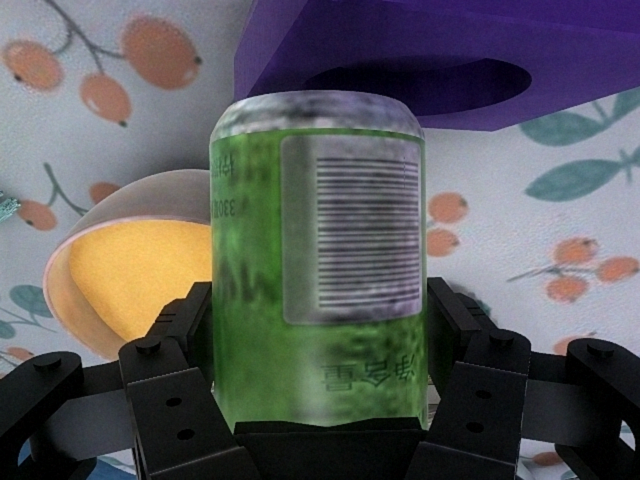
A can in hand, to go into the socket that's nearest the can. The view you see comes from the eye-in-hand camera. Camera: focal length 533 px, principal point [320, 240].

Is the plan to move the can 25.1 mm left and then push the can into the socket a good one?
No. That move goes the wrong way. Shift the can 25.1 mm right. Then guide it straight in.
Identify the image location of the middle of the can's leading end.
[317, 112]
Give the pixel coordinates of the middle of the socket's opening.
[411, 92]
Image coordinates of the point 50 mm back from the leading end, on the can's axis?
[319, 297]
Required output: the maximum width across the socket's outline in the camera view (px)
232 px
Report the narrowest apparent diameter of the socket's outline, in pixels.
61 px
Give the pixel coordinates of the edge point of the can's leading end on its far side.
[324, 129]
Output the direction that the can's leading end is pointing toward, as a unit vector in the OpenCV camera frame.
[-0.01, -1.00, -0.02]
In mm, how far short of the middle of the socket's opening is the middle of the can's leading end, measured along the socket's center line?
4.6 mm
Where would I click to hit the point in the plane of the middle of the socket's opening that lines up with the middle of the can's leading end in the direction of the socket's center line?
[316, 95]
